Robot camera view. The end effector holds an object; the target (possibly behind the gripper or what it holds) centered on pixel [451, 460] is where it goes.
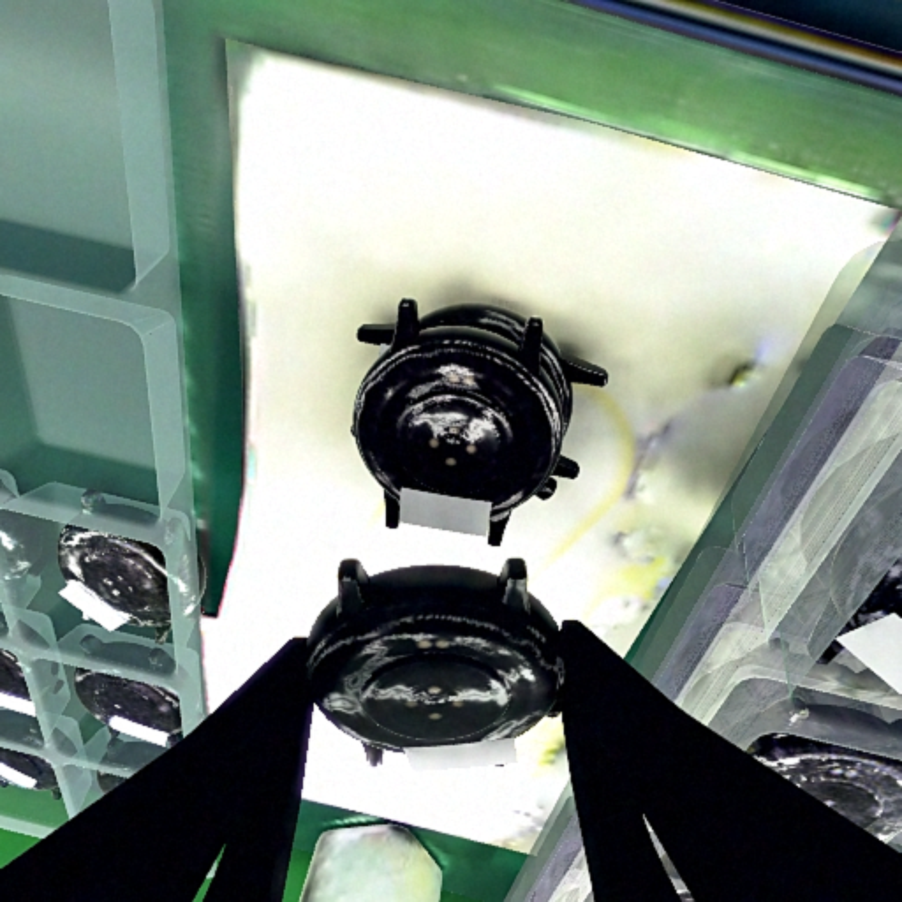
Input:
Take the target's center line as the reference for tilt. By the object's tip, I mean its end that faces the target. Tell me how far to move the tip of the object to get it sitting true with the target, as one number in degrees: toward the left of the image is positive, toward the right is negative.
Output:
-9°
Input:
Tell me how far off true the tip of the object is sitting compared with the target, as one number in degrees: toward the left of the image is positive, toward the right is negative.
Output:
9°
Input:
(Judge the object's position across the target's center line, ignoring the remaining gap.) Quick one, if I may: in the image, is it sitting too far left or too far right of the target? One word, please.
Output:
right
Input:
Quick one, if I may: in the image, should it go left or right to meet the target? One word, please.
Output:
left
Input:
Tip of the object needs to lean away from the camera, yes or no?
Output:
Yes
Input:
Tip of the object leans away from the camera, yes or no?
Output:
No
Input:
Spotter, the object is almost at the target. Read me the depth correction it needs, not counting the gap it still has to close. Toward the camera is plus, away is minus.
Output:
+19.2 mm
